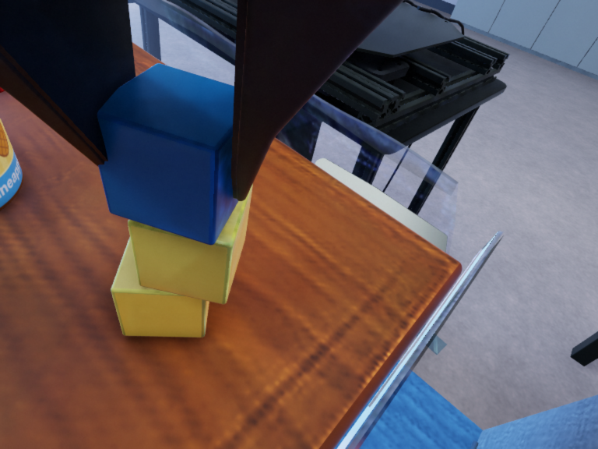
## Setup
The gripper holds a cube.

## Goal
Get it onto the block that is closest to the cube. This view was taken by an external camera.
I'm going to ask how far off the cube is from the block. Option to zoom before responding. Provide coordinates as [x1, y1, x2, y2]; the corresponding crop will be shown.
[40, 60, 280, 300]
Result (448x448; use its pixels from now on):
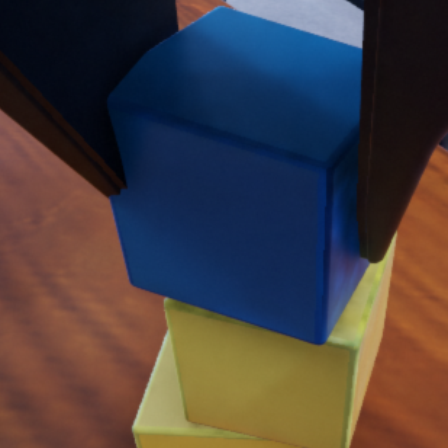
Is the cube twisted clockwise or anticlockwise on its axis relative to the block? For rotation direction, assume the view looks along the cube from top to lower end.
clockwise
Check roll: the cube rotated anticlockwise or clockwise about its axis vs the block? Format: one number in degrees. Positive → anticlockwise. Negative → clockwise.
-8
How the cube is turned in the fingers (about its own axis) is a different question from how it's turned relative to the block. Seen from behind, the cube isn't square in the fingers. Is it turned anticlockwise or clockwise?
clockwise
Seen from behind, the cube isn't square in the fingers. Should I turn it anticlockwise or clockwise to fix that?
anticlockwise
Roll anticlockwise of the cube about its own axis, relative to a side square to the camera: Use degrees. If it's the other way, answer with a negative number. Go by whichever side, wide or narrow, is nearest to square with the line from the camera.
-27
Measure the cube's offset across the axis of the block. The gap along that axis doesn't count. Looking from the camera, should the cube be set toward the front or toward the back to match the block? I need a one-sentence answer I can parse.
It should be set toward the back.
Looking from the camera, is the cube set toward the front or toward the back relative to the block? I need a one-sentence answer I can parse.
It is set toward the front.
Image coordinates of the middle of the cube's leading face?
(273, 254)
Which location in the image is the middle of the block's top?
(292, 258)
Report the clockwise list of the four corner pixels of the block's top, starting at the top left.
(236, 185), (399, 221), (359, 347), (157, 305)
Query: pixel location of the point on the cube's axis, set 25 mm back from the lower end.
(268, 106)
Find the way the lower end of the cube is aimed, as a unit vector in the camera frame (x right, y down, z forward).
[-0.19, 0.70, 0.69]
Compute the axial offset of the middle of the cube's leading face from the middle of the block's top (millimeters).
3.2 mm
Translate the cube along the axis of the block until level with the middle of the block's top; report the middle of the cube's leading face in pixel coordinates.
(274, 269)
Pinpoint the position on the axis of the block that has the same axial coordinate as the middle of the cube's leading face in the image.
(292, 243)
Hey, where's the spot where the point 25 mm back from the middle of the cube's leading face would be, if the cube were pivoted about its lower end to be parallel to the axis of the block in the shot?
(270, 104)
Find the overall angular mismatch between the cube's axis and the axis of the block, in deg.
1°
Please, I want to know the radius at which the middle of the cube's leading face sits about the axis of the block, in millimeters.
3.8 mm
